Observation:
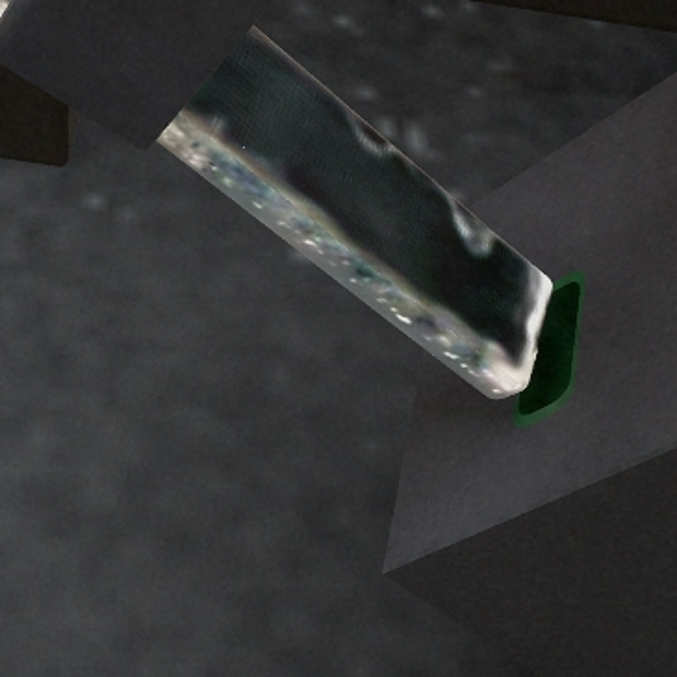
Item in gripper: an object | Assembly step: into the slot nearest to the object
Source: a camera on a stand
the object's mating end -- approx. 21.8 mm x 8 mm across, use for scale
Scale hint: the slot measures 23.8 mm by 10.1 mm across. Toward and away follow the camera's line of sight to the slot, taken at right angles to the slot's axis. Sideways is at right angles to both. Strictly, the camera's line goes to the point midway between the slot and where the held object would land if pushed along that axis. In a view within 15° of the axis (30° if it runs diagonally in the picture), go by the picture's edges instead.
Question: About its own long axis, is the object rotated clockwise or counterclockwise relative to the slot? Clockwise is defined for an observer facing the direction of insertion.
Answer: Clockwise
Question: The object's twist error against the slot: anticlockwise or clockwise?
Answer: The twist error is clockwise.
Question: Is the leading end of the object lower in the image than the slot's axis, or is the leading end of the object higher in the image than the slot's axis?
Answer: Lower
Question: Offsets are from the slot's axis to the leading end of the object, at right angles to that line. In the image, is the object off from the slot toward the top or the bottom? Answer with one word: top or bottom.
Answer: bottom
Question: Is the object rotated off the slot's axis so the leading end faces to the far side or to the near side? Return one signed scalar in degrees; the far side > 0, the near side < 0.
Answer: -1.1
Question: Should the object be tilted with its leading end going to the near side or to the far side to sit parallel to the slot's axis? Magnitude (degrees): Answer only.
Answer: 1.1° to the far side
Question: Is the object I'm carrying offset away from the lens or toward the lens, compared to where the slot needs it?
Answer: It's offset away from the lens.
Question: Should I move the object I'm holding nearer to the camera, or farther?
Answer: I should move it nearer.
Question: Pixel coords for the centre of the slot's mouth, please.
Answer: (549, 347)
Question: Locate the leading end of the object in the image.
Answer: (529, 344)
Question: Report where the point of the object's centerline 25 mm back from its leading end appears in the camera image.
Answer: (410, 249)
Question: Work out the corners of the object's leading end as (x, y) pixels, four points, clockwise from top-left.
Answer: (526, 299), (561, 282), (533, 393), (497, 407)
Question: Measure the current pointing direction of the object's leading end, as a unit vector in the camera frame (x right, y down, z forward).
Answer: [0.74, 0.48, 0.46]
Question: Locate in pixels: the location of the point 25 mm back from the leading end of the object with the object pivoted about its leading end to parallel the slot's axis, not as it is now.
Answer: (412, 249)
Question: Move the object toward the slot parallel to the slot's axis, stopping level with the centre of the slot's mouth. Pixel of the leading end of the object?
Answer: (539, 352)
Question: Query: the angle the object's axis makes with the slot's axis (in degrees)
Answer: 1.1
